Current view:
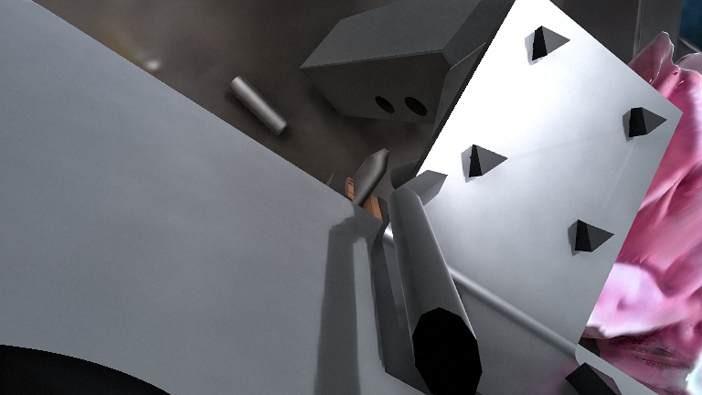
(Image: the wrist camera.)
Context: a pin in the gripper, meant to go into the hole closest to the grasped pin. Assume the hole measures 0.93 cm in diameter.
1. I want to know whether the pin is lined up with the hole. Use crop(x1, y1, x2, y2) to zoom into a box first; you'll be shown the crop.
crop(300, 60, 460, 220)
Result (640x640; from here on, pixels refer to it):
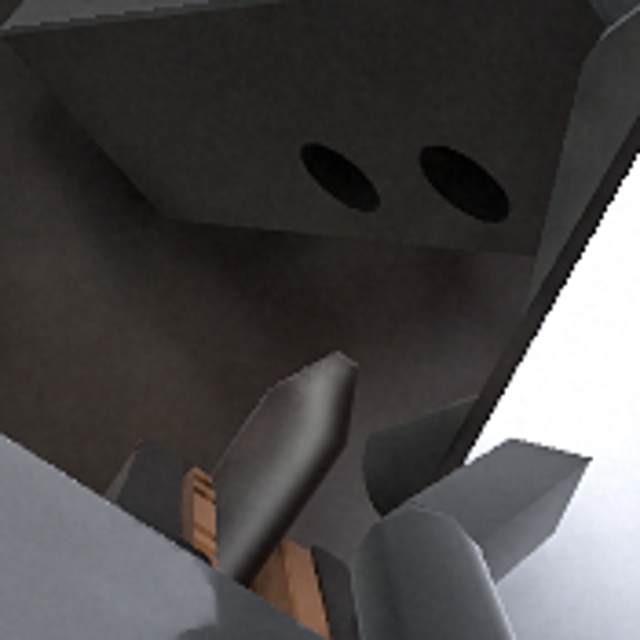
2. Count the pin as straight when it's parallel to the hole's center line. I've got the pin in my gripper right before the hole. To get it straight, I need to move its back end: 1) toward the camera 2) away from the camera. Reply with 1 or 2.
1
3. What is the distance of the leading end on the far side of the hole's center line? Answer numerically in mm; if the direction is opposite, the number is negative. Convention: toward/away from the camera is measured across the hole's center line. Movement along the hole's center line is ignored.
2.8
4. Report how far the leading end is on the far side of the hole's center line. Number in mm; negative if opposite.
2.8
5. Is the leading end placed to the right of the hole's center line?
Yes
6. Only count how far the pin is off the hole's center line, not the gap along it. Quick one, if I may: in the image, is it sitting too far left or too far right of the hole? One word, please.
right
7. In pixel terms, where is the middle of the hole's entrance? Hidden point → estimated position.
(464, 184)
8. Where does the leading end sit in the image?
(347, 359)
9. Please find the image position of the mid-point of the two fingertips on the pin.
(199, 571)
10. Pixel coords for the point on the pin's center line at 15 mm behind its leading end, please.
(250, 502)
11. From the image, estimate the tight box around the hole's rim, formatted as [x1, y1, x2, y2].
[418, 144, 510, 222]
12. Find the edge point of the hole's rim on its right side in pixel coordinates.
(507, 218)
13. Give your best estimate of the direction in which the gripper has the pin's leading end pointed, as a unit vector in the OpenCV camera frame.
[0.54, -0.80, -0.24]
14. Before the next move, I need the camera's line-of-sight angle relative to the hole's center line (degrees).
65
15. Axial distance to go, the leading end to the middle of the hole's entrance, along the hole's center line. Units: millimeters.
17.5 mm
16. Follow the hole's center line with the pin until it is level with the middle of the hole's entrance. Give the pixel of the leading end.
(466, 204)
